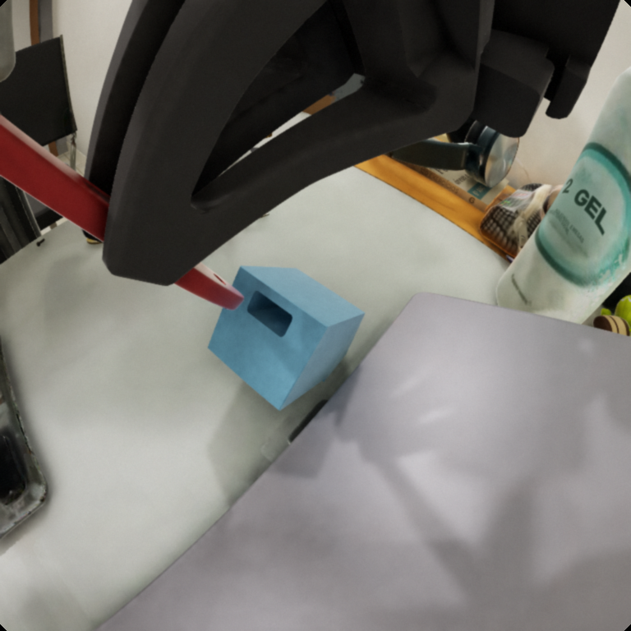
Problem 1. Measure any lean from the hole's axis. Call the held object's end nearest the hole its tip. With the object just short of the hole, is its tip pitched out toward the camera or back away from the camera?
Back away from the camera

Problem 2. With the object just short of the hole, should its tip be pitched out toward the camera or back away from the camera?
Out toward the camera

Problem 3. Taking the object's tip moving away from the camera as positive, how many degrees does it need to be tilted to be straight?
-16°

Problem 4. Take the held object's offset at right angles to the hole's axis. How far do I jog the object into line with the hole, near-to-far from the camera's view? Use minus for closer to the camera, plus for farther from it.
-6.4 mm

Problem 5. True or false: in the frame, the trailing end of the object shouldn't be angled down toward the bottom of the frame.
False

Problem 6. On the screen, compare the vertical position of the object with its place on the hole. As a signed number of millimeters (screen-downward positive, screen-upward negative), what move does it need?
+4.8 mm

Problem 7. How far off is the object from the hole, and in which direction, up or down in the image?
4.8 mm up

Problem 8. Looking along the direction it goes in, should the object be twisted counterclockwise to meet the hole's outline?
Yes.

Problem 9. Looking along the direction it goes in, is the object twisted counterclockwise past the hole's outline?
No.
